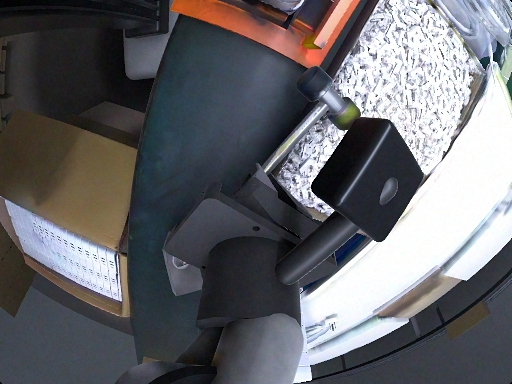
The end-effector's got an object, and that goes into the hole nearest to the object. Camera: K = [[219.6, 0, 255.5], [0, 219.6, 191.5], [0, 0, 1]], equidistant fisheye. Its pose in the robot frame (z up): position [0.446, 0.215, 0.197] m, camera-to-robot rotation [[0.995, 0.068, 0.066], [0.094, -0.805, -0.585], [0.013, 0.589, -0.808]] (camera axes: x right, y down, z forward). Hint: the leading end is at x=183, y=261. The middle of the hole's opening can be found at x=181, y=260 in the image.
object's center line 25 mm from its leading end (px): x=192, y=252
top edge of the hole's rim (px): x=181, y=252
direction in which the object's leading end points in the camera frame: [-0.63, 0.67, 0.40]
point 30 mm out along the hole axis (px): x=186, y=262
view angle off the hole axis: 14°

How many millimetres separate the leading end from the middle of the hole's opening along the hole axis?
Can't tell exactly when looking along the axis: probably 10 to 42 mm. A look from the side would settle it.
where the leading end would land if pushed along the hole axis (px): x=181, y=260
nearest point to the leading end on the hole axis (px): x=183, y=261

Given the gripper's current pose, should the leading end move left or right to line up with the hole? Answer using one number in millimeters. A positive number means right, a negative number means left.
-0.1

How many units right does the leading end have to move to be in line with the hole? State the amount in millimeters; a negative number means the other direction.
-0.1

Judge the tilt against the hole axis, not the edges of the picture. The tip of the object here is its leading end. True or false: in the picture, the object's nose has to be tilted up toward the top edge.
True

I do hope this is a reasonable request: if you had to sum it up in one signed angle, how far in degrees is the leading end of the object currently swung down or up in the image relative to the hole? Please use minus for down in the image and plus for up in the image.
-34°

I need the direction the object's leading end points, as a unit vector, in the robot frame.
[-0.55, -0.83, 0.06]

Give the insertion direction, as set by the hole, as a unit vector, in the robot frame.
[-0.46, -0.69, -0.56]

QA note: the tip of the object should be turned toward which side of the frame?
Right

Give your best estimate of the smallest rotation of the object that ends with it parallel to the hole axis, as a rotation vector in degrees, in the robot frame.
[32, -21, 0]
